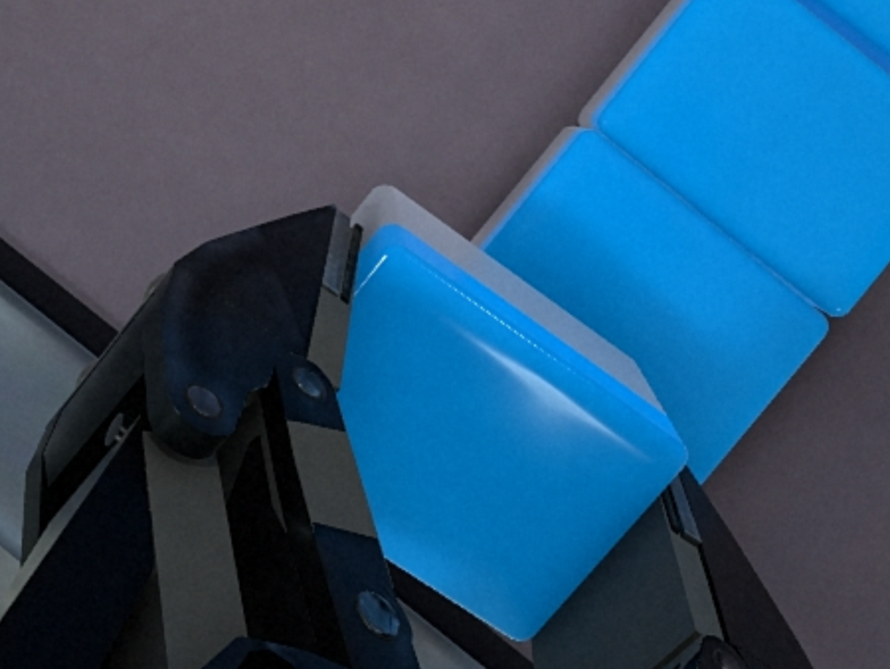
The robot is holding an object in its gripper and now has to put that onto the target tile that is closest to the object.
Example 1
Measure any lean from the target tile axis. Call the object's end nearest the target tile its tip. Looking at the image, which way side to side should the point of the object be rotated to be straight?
Right
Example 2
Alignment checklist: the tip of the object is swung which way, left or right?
left
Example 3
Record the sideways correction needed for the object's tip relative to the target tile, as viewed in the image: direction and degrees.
Right, 6°
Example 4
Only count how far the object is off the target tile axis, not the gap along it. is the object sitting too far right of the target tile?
no
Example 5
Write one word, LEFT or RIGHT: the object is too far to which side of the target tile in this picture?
LEFT
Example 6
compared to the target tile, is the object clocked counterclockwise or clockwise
counterclockwise
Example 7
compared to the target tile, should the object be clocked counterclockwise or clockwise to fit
clockwise
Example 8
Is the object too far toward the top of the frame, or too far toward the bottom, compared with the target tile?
Too far toward the bottom
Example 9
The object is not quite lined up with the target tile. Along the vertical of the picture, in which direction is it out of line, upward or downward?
Downward
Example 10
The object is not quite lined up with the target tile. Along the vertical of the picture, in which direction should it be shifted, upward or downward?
Upward
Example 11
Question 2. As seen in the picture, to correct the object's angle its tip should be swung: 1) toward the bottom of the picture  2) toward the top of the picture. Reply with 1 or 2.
1
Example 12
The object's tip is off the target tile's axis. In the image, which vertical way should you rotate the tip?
Down
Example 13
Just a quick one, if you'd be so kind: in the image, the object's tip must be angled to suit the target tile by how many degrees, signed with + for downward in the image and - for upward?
+13°
